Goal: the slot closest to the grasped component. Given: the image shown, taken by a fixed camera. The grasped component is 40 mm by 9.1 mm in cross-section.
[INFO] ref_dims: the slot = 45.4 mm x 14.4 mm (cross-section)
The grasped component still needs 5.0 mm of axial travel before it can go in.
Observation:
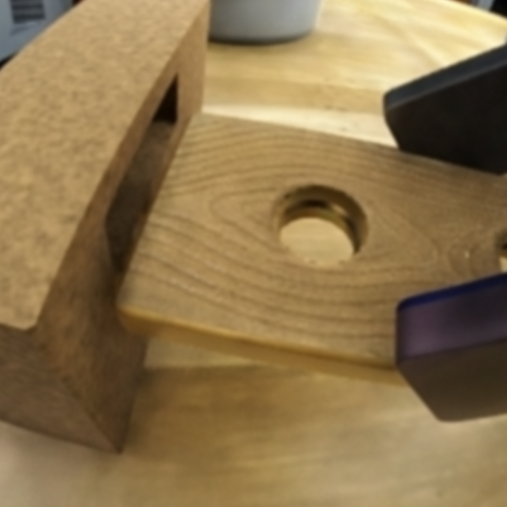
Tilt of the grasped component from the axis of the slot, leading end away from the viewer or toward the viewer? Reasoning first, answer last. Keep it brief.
If it were straight, the grasped component would be seen about 78° from end-on
It's seen about 71° from end-on
Its rear end leans 78 - 71 = 7° toward the viewer, so its leading end points away from the viewer
Final answer: away

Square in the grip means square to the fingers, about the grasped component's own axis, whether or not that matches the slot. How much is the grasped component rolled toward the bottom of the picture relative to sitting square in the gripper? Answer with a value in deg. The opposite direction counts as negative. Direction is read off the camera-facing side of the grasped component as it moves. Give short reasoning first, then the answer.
Across its leading end, its midline runs from [114, 320] to [192, 126]
Square in the fingers, that would run from [109, 310] to [193, 138]
So it's rolled about 9° toward the bottom of the picture
Final answer: 9

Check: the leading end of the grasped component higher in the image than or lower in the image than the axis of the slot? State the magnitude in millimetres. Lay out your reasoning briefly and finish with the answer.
Leading end at [157, 208], slot at [149, 158]
Gap along the axis ≈ 5.0 mm
Pushed straight in, it lands at [128, 204]
Its miss has a component of 48.3 px toward the bottom of the picture
Scale that way ≈ 5.69 px/mm
Offset = 48.3 / 5.69 = 8.5 mm
Final answer: 8.5 mm lower

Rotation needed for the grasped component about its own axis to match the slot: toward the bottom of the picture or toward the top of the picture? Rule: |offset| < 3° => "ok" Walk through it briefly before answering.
Across its leading end, its midline runs from [114, 320] to [192, 126]
Matched to the slot, that would run from [109, 310] to [193, 138]
So it's rolled about 9° toward the bottom of the picture
Final answer: up

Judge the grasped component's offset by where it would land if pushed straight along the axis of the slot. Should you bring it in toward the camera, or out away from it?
Out away from it

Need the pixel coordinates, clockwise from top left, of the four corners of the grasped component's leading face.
[190, 108], [194, 143], [122, 331], [105, 308]

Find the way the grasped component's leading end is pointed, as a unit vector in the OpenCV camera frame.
[-0.98, -0.19, 0.10]

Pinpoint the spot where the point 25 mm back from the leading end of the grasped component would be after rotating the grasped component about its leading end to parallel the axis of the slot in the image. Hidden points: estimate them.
[308, 233]
